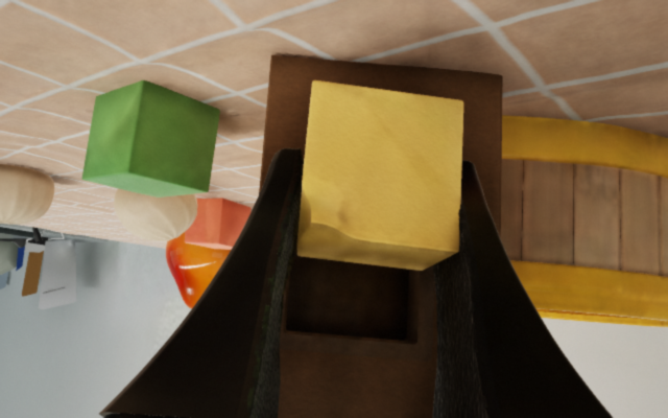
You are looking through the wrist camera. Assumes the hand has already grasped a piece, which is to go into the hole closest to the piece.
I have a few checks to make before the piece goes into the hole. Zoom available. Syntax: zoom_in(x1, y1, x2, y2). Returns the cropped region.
zoom_in(140, 0, 530, 390)
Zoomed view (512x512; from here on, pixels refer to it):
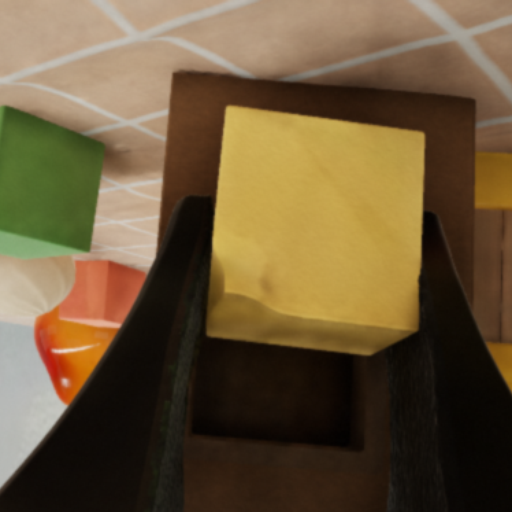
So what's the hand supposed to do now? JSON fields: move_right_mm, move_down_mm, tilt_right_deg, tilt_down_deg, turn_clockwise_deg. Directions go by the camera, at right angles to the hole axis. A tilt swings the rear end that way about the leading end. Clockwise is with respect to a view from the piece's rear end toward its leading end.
{"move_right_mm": -2.6, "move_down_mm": 18.6, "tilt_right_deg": -2, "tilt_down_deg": 4, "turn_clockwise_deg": -1}
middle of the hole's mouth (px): x=281, y=355
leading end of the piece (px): x=294, y=265
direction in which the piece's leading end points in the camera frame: [-0.08, 0.23, 0.97]
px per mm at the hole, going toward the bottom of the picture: 4.8
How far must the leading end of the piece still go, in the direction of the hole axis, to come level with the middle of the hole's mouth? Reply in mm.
Unclear when looking along the axis: about 0 to 11 mm. A look from the side would settle it.
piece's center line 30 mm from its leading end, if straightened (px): x=312, y=232
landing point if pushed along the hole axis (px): x=292, y=268
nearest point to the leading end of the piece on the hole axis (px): x=283, y=354
